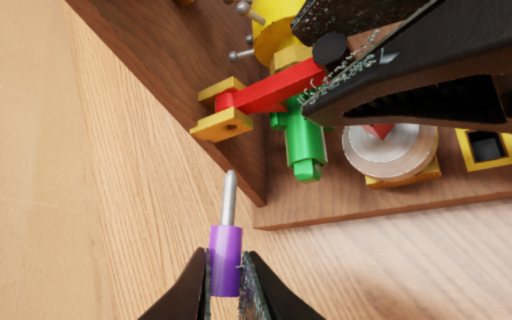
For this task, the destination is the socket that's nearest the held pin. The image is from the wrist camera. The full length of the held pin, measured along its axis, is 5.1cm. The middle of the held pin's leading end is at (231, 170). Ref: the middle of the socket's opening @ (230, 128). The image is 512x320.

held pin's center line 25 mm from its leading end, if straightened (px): (232, 227)
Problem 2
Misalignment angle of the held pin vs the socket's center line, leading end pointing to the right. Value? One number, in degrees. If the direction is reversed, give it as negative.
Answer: 6
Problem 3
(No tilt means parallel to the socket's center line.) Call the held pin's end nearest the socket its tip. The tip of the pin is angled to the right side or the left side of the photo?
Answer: It is angled to the right side.
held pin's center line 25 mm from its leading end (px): (226, 227)
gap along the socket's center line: 23.7 mm
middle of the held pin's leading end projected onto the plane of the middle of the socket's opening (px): (230, 123)
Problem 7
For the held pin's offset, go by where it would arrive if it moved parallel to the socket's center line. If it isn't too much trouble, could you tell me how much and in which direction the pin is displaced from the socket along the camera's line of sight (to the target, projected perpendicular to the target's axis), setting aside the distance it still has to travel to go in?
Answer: 5.7 mm toward the camera
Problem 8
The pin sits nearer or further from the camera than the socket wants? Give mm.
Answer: Nearer, 5.7 mm.
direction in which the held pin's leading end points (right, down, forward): [0.05, -0.93, 0.36]
